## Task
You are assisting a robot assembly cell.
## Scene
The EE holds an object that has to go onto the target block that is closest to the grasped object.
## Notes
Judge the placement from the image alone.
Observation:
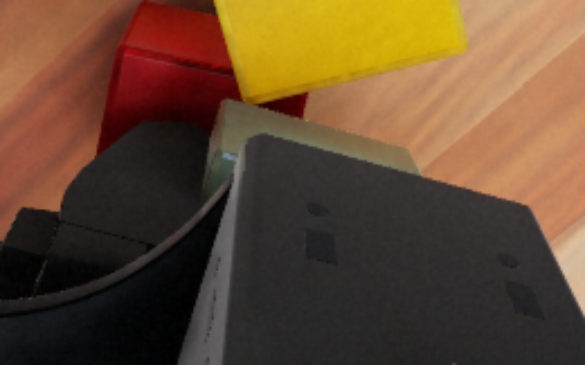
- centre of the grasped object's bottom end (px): (289, 213)
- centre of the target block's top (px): (195, 154)
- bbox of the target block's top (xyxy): [82, 44, 311, 257]
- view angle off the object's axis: 19°
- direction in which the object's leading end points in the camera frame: [-0.06, -0.19, 0.98]
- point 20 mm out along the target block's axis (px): (183, 209)
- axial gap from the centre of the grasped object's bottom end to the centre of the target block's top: 8.2 mm
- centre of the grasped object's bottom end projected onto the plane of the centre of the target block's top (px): (289, 191)

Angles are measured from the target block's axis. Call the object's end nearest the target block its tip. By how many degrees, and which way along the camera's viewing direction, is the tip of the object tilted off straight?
6° away from the camera

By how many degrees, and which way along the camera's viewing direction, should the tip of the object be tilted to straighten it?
6° toward the camera

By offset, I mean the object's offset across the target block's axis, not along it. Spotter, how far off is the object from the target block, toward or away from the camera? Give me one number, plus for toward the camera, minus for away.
-4.8 mm

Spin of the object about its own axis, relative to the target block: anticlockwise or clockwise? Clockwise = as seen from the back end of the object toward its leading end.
clockwise

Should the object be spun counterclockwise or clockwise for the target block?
Counterclockwise
